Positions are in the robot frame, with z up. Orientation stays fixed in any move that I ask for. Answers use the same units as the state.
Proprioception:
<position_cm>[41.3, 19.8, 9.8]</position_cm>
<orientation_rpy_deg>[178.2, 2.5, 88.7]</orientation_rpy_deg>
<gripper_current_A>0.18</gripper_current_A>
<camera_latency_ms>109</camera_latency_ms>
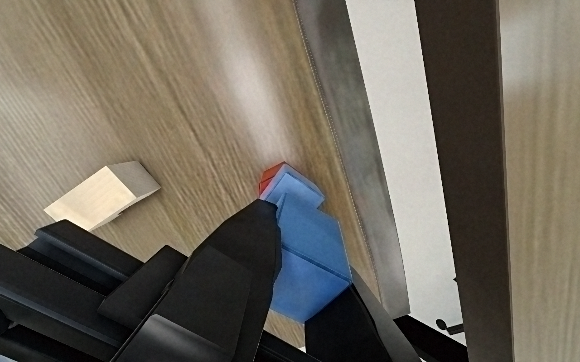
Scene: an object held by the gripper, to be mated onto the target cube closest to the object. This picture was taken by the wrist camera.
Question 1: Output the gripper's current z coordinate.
9.8 cm
